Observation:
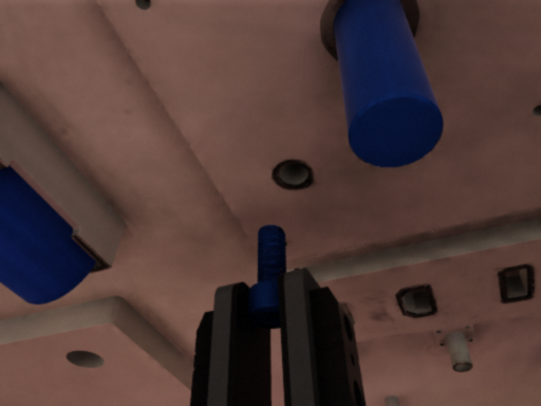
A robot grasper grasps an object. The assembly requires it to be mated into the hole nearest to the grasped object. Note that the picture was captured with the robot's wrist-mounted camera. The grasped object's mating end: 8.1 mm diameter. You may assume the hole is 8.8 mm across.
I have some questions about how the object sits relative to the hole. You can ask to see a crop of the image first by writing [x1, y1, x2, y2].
[170, 130, 400, 360]
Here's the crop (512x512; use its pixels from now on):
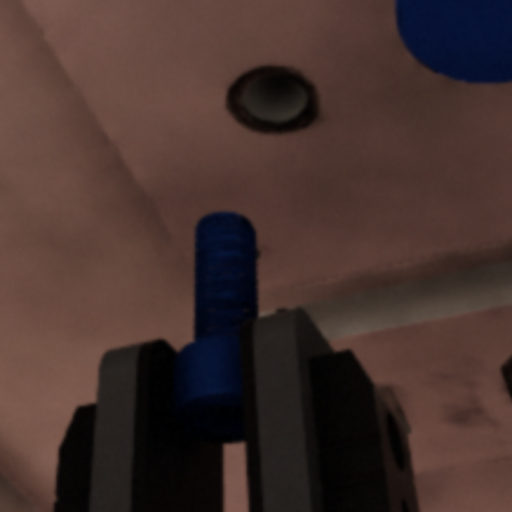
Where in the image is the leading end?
x=225, y=230
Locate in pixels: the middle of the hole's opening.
x=274, y=101
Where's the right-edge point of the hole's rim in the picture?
x=307, y=101
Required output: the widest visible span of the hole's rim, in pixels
65
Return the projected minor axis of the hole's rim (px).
49
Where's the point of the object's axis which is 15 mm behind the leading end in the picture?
x=226, y=325
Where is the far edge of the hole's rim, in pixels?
x=273, y=125
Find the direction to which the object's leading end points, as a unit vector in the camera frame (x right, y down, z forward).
[0.00, -0.75, 0.66]
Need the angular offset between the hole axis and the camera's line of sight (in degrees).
42
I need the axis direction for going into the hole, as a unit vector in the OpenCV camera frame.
[0.03, -0.72, 0.70]
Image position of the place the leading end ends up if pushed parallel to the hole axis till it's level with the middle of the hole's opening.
x=228, y=163
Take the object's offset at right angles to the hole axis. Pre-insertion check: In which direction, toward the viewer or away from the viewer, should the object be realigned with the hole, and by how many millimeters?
Toward the viewer, 12.1 mm
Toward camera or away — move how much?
12.1 mm toward the camera.
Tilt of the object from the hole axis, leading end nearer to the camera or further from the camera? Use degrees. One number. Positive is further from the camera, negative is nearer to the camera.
-3
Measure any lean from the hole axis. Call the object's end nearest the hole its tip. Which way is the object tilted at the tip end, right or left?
Left
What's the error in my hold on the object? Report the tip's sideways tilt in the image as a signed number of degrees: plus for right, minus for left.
-2°
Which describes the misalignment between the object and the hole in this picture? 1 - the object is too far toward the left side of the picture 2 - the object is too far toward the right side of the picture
1
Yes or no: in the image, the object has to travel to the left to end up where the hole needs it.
No
